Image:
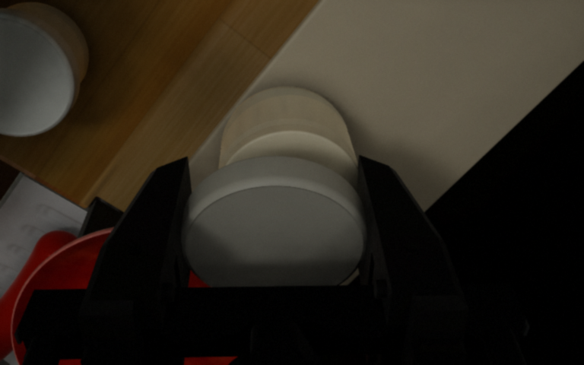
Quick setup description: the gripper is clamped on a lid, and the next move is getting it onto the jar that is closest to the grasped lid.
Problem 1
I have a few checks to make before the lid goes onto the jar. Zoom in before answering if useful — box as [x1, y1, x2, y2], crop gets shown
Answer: [110, 70, 390, 350]
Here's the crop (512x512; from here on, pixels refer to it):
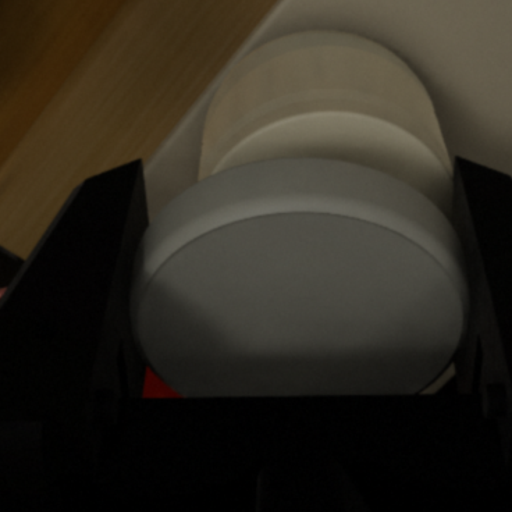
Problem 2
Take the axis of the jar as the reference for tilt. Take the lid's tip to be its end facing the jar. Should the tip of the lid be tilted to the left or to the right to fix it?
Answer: The tip should be tilted to the left.
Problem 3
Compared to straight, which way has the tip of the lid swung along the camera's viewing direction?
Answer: Toward the camera
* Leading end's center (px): (300, 280)
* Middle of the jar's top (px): (329, 236)
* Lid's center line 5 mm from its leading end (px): (300, 307)
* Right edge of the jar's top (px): (465, 227)
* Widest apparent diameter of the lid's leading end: 331 px
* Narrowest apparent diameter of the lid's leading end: 227 px
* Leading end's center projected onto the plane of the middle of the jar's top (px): (298, 240)
